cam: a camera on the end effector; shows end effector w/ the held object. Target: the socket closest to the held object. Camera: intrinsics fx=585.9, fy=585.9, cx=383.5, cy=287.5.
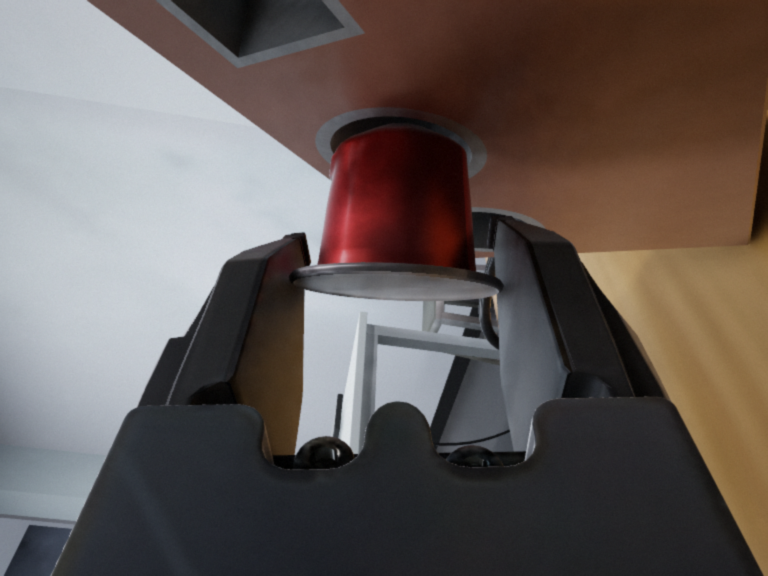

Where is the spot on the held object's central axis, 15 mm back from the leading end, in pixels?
(398, 216)
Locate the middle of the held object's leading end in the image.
(402, 135)
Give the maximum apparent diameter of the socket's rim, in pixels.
141 px
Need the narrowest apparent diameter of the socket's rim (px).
65 px
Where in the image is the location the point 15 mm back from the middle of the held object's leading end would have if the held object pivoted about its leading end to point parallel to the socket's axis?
(393, 213)
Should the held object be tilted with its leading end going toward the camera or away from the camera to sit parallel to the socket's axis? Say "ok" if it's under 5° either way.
Away
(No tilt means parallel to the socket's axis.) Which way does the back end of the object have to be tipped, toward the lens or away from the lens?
Toward the lens
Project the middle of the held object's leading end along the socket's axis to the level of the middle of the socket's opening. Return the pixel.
(403, 126)
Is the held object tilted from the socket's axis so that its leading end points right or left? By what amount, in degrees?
Left, 3.7°
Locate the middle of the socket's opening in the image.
(400, 153)
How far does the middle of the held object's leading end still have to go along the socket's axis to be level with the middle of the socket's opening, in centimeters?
0.2 cm
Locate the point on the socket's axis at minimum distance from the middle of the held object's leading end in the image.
(399, 162)
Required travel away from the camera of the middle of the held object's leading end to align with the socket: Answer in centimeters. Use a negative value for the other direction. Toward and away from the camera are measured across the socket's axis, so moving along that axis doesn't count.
+1.1
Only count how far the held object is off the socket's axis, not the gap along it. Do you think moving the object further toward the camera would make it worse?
Yes
